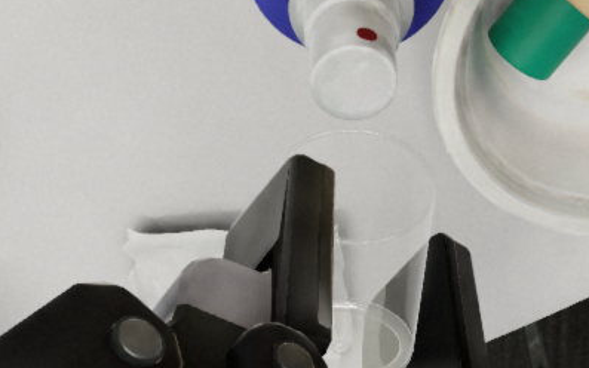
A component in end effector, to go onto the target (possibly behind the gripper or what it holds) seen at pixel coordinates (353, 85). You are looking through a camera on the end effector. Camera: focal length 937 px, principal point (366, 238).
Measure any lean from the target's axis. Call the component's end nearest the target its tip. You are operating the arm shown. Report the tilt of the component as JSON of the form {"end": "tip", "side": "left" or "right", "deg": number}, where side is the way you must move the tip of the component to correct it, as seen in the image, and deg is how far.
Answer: {"end": "tip", "side": "left", "deg": 5}

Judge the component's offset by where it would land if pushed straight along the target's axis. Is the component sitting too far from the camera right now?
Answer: No

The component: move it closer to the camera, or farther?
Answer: Farther

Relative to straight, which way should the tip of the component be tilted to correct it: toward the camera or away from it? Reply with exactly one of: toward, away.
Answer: away

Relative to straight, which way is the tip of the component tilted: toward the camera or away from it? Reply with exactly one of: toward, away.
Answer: toward
